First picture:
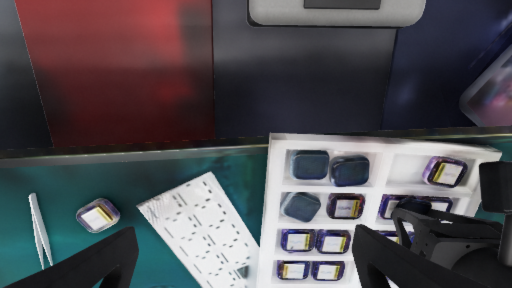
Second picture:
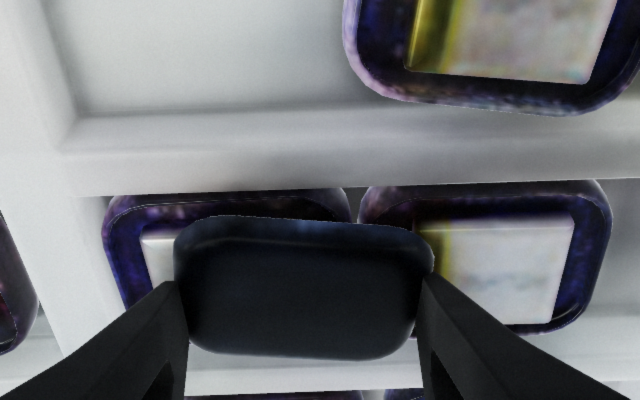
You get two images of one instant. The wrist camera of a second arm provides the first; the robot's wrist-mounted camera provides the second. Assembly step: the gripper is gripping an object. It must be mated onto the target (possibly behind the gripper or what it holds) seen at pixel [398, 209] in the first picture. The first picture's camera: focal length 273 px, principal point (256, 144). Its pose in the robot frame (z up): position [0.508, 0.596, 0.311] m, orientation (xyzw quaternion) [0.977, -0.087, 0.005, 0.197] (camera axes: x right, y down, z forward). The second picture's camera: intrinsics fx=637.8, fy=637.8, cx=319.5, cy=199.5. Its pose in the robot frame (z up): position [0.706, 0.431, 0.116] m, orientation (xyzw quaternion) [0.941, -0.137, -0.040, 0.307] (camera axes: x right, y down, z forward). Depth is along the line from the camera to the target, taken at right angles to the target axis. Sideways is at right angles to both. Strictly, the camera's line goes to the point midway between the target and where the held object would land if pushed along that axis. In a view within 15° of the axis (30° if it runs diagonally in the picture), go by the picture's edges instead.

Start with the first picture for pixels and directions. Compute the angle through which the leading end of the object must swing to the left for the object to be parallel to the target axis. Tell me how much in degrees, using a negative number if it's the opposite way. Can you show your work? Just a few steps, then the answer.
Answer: Leading end at (410, 210)
10 mm back along its center line: (414, 216)
If it were straight, that would be at (415, 215)
The difference has a component of 0.8 px to the left
At about 0.84 px/mm, that's 0.8 / 0.84 = 1.0 mm
Its rear end leans asin(1.0 / 10) = 6° that way, so its leading end points to the right
Answer: 6
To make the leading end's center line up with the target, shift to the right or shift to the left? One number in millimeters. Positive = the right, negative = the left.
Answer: -11.1
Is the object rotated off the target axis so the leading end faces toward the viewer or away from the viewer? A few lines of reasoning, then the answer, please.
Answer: If it were straight, the object would be seen about 47° from end-on
It's seen about 52° from end-on
Its rear end leans 52 - 47 = 5° away from the viewer, so its leading end points toward the viewer
Answer: Toward
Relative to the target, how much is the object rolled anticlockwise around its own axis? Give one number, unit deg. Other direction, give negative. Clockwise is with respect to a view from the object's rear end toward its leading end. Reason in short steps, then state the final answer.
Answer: Across its leading end, its midline runs from (403, 221) to (418, 199)
Matched to the target, that would run from (405, 221) to (416, 199)
So it's rolled about 9° clockwise
Answer: -9
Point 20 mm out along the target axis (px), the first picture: (406, 219)
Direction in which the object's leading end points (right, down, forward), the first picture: [-0.03, -0.50, 0.87]
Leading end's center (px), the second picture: (300, 292)
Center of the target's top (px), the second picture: (226, 289)
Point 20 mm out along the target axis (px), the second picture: (213, 372)
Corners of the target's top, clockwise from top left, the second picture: (136, 239), (297, 231), (306, 333), (164, 339)
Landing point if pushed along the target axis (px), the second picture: (300, 279)
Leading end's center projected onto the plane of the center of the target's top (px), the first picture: (409, 209)
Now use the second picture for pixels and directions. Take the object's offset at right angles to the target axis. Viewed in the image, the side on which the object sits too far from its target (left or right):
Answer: Right
